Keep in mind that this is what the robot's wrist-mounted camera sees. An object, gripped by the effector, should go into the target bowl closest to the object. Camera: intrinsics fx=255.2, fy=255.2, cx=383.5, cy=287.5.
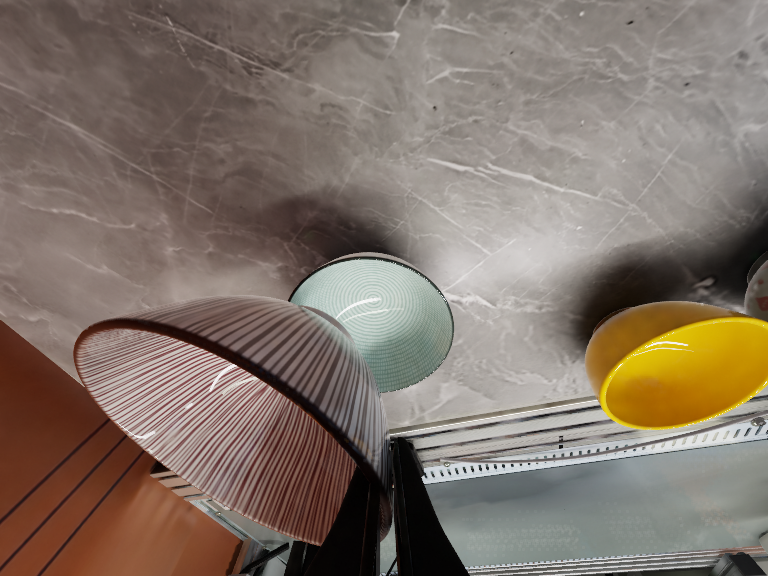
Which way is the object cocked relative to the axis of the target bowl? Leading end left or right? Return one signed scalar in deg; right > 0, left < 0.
+14

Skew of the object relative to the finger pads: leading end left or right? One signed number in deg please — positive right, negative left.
+17

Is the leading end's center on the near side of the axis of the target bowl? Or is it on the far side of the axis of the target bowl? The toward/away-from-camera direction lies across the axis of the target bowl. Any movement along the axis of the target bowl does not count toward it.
Near side

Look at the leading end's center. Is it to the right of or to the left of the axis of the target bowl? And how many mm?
Left, 30.2 mm

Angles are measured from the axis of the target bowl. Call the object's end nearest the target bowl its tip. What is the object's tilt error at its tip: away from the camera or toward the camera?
The tip is off by 5° toward the camera.

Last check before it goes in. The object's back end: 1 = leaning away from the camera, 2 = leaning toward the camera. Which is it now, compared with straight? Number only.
1

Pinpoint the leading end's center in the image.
(314, 343)

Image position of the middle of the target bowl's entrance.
(369, 335)

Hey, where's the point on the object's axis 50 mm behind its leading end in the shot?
(246, 432)

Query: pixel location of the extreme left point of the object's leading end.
(273, 325)

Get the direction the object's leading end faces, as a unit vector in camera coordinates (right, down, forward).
[0.28, -0.48, 0.83]

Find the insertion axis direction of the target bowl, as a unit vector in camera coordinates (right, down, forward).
[0.03, -0.48, 0.88]

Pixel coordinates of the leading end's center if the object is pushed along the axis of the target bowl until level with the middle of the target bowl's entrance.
(327, 311)

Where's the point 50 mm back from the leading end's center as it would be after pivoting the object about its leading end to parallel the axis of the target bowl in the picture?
(277, 435)

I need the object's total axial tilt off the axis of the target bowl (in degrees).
15 degrees
